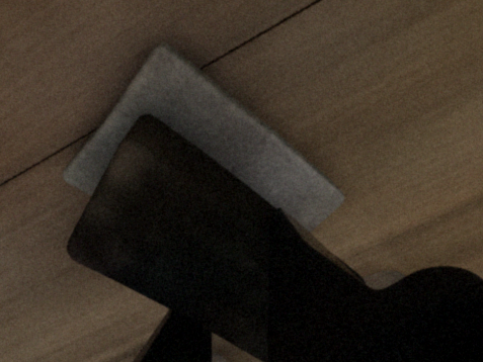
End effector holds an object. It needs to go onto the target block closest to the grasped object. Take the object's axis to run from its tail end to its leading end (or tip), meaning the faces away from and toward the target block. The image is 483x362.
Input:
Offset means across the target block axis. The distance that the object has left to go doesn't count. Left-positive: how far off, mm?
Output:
-4.2 mm
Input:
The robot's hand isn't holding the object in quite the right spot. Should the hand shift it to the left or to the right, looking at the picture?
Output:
It should shift it to the left.
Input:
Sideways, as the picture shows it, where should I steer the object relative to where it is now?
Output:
Further left
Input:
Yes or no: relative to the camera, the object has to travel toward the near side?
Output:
Yes
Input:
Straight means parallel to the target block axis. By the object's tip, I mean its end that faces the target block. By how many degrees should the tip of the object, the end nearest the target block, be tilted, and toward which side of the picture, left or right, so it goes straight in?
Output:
5° to the left
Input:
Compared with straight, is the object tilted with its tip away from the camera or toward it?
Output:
It's tilted with its tip away from the camera.
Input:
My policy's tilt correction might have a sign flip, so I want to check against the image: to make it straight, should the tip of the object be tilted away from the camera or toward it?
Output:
The tip should be tilted toward the camera.
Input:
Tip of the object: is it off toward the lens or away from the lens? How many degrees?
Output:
Away from the lens, 3°
